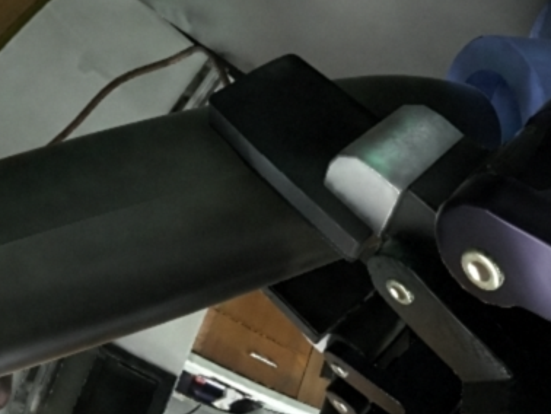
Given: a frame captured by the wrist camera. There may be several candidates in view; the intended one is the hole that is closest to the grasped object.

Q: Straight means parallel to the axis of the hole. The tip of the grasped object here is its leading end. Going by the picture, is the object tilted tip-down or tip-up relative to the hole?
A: tip-up

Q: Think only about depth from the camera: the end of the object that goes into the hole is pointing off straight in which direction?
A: Away from the camera

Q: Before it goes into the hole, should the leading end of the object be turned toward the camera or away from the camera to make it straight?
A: toward

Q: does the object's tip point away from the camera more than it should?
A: yes
